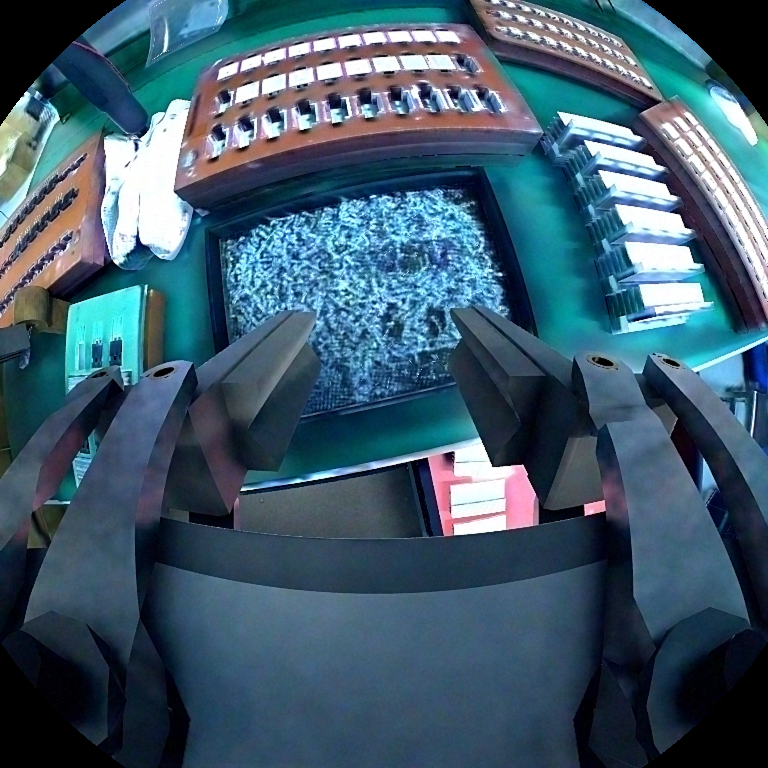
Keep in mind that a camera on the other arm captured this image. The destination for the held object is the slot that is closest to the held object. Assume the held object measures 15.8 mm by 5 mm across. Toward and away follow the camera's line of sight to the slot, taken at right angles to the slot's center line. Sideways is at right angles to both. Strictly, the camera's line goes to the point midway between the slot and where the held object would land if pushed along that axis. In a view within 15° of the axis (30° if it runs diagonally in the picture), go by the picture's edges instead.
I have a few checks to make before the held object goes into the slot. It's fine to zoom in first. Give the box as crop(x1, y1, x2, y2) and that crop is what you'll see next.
crop(0, 290, 100, 390)
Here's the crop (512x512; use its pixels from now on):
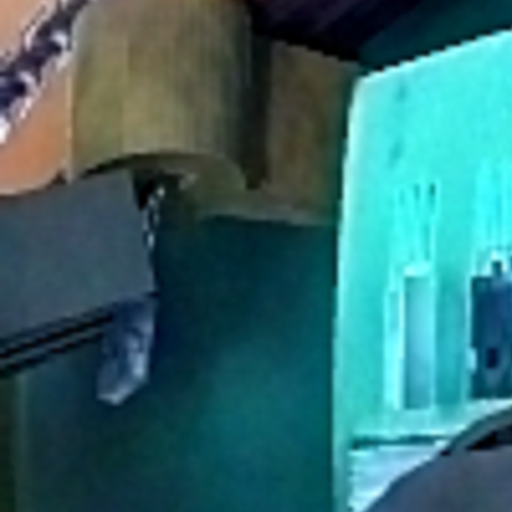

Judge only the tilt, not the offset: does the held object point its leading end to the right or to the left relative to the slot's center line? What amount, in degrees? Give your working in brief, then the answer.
Leading end at (149,199)
30 mm back along its center line: (125,354)
If it were straight, that would be at (153,357)
The difference has a component of 28.1 px to the left
At about 4.6 px/mm, that's 28.1 / 4.6 = 6.1 mm
Its tail end leans asin(6.1 / 30) = 12° that way, so its leading end points to the right
So: Right, 12°
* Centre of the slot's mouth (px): (156,192)
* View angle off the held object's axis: 66°
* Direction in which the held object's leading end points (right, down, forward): [-0.21, -0.96, 0.20]
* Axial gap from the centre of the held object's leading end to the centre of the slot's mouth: 2.7 mm
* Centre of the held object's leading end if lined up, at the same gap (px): (156,206)
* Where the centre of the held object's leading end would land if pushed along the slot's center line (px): (149,185)
